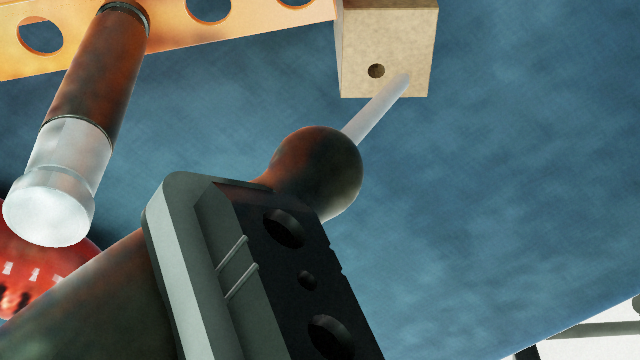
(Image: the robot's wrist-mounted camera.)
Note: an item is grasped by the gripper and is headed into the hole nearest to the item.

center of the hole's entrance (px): [376, 70]
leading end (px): [405, 76]
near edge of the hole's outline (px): [374, 63]
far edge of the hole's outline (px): [377, 78]
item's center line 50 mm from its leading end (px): [363, 122]
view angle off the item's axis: 20°
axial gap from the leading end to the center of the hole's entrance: 13 mm
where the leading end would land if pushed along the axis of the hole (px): [400, 56]
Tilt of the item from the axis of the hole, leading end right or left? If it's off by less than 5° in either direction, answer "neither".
right
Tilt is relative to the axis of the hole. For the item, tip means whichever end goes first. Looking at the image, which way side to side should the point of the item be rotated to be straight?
Left
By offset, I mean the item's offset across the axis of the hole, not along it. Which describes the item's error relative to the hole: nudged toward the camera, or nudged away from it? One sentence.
It's nudged toward the camera.
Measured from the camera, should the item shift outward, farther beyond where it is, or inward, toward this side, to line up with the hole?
Outward
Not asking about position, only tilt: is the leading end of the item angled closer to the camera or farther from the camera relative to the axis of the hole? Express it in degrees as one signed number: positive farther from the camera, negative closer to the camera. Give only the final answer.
22
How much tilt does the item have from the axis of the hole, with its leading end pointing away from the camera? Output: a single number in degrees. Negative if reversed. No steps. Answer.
22
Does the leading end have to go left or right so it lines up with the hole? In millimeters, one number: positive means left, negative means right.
10
